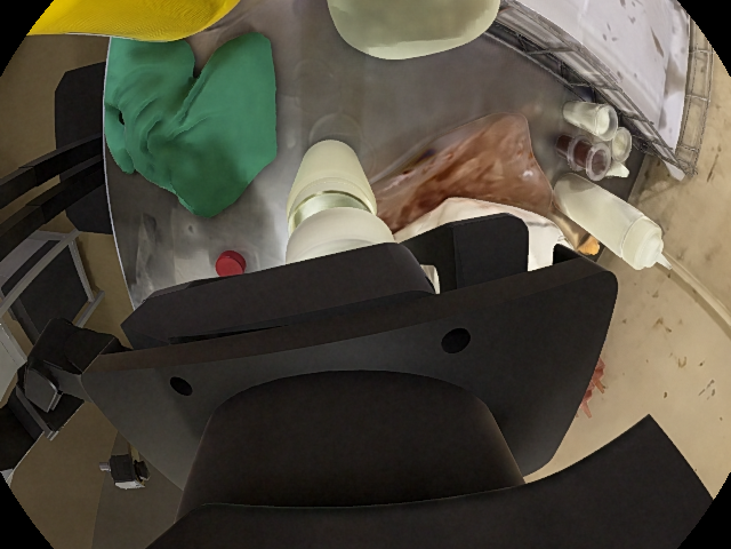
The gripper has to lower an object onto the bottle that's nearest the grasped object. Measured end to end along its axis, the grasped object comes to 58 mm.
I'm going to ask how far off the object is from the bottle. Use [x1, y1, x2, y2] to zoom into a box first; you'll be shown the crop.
[190, 140, 380, 330]
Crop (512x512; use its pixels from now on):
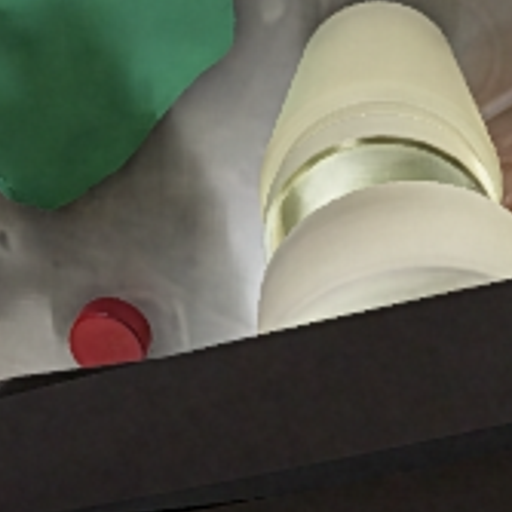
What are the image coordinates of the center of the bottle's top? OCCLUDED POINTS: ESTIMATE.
[382, 249]
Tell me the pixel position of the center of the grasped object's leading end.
[406, 309]
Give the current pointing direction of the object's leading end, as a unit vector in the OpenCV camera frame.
[-0.14, -0.67, 0.73]
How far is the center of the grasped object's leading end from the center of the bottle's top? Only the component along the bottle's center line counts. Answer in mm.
20.9 mm
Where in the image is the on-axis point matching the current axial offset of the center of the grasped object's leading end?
[384, 301]
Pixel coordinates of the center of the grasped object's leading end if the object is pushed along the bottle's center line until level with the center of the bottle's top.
[402, 256]
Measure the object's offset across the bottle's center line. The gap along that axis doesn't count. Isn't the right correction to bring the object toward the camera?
Yes
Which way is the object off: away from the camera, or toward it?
away
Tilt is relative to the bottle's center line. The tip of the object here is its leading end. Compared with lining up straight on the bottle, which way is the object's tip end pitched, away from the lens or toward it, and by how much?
Toward the lens, 7°
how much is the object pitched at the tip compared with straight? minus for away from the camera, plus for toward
+7°
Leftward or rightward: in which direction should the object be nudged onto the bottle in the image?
Leftward
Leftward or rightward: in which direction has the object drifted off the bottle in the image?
Rightward
